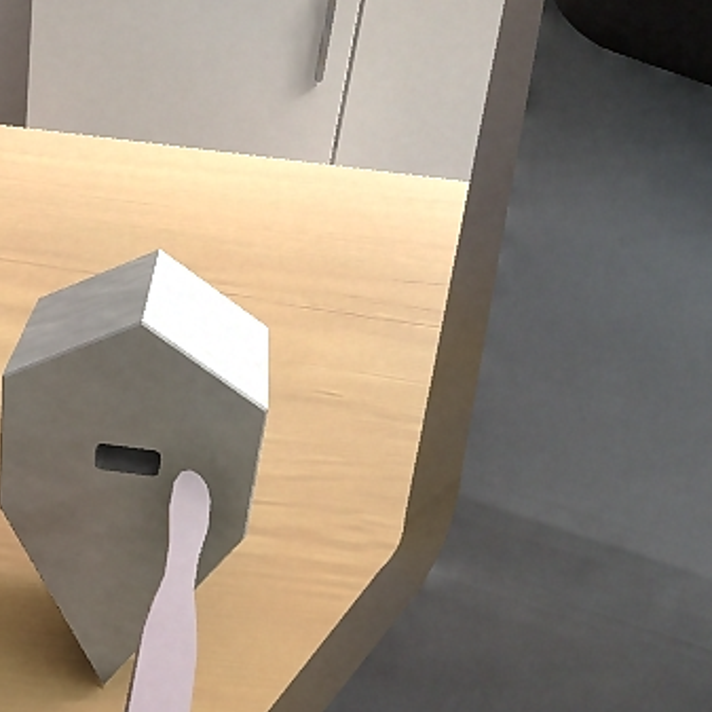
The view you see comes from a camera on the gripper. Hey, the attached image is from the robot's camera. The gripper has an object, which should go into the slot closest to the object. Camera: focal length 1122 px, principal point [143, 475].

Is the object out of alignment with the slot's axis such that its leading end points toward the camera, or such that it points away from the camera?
toward
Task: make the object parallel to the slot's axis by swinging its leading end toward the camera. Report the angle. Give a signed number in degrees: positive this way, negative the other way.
-2
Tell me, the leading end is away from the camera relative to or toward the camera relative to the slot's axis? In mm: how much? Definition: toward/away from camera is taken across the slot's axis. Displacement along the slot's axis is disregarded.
3.2 mm toward
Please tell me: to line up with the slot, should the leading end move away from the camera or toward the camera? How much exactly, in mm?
3.2 mm away
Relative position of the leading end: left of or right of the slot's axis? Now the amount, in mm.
13.1 mm right
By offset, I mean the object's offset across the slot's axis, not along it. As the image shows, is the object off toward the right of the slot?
Yes
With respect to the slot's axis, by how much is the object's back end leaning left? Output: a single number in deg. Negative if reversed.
1
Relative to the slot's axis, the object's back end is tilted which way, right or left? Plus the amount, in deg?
1° left
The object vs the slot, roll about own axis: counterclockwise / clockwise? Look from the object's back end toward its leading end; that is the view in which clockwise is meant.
clockwise
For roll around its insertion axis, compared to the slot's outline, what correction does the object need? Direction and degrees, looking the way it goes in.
Counterclockwise 23°
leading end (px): [194, 473]
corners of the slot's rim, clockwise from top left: [95, 442], [161, 451], [158, 477], [93, 468]
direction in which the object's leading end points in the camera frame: [0.12, -0.52, 0.84]
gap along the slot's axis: 6.4 mm
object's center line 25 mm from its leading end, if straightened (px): [186, 547]
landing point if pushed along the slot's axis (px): [196, 456]
